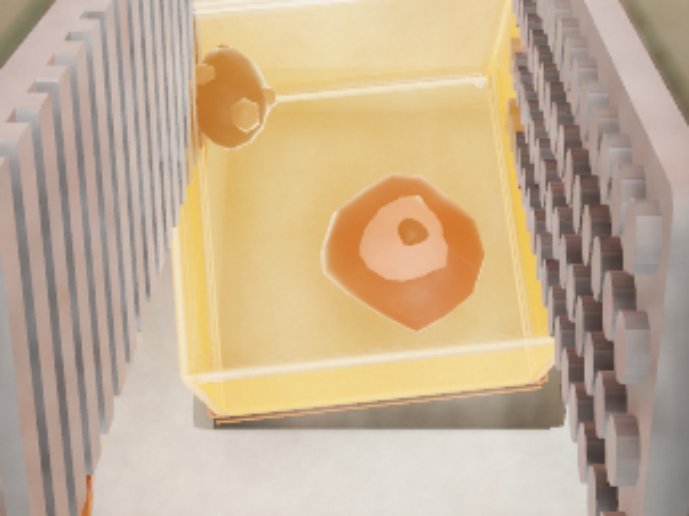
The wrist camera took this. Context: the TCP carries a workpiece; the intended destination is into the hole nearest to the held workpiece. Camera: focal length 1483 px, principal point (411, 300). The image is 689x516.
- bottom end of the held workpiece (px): (360, 239)
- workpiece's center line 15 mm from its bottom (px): (358, 168)
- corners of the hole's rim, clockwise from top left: (211, 69), (557, 63), (566, 428), (191, 429)
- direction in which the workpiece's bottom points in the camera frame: [-0.02, 0.33, 0.94]
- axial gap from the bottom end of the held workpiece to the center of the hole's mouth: 3 mm
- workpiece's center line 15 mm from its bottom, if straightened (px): (343, 172)
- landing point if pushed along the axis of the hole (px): (363, 249)
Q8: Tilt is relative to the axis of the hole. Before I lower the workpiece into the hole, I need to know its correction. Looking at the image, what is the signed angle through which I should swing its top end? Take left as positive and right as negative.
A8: 4°
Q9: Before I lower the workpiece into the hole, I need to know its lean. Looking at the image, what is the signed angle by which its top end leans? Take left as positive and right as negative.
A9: -4°
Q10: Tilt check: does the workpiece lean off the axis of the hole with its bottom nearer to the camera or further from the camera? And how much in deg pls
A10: 0 degrees
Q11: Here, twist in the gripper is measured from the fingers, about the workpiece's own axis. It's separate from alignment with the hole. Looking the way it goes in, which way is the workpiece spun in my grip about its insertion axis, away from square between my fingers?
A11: Counterclockwise
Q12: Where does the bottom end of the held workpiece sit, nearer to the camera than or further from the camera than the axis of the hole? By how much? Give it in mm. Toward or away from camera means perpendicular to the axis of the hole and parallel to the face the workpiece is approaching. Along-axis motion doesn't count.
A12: 0 mm
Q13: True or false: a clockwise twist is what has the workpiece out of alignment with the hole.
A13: False
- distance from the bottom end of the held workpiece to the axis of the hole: 2 mm
